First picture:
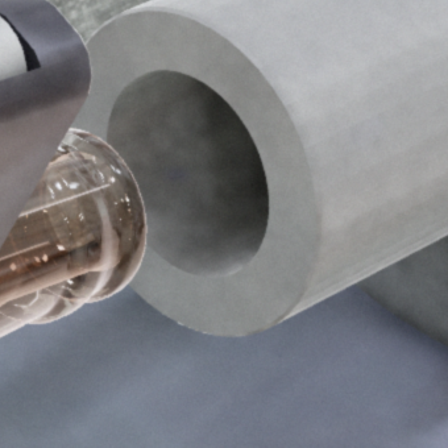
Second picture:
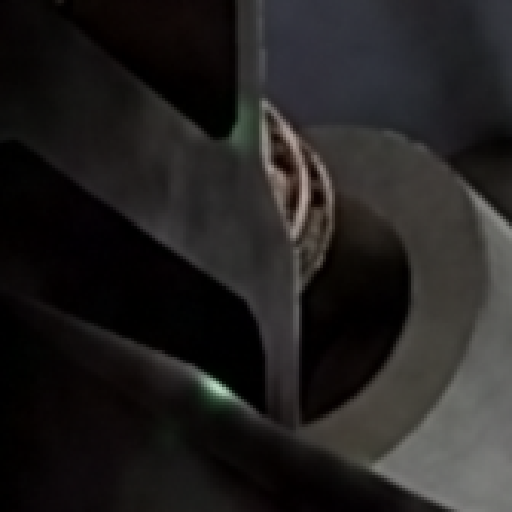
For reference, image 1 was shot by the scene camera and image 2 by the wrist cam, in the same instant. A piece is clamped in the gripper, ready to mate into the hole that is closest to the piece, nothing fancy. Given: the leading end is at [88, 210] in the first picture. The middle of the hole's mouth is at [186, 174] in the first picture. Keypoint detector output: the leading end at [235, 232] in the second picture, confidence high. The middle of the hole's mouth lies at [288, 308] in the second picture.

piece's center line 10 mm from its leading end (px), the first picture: [41, 226]
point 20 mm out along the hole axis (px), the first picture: [94, 217]
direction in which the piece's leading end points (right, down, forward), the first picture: [0.69, -0.22, 0.69]
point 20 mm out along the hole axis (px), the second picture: [208, 247]
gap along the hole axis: 17.8 mm
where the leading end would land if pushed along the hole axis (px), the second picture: [305, 287]
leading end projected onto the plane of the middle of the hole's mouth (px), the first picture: [170, 172]

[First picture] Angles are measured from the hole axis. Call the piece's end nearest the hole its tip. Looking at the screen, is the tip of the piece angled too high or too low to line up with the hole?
Too low

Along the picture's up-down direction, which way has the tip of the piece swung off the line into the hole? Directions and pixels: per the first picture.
Downward

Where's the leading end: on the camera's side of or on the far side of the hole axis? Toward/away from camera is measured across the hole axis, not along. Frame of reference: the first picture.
far side

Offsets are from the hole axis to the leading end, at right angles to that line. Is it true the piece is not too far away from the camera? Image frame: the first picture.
No

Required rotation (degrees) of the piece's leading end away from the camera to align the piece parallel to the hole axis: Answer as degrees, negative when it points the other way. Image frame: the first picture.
-3.3

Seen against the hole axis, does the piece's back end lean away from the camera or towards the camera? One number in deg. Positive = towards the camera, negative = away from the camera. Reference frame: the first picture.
3.3

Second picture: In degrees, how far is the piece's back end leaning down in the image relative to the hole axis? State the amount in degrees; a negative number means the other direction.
0.9
